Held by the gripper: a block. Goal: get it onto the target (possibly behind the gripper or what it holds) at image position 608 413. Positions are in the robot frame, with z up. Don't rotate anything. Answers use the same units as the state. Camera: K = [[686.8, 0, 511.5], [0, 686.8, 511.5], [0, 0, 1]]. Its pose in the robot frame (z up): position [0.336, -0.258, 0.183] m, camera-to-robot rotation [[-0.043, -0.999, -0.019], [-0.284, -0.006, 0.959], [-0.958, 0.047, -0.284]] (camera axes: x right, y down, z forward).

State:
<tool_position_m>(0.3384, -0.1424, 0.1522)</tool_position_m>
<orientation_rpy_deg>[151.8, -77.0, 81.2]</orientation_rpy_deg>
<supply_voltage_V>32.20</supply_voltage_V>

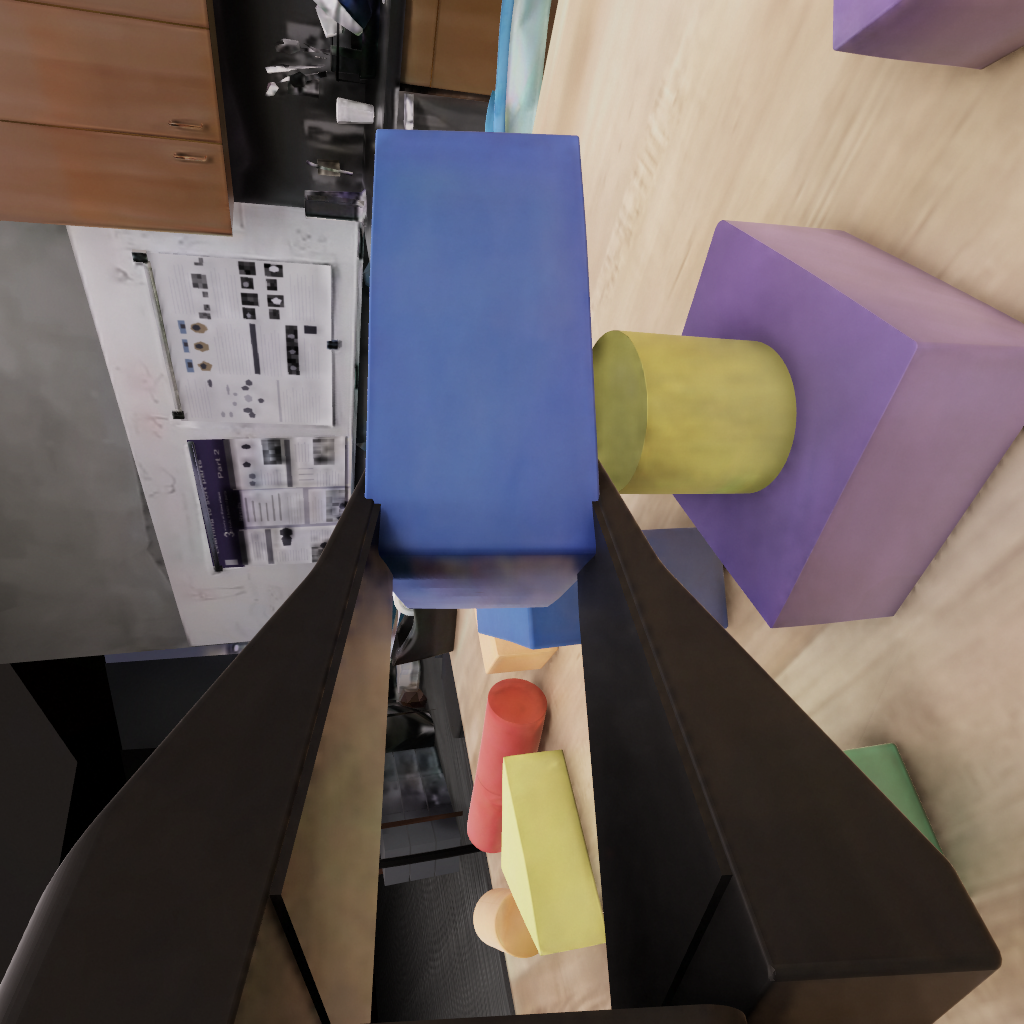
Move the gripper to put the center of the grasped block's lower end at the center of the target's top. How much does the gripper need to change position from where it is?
(0.0010, 0.0089, -0.0151)
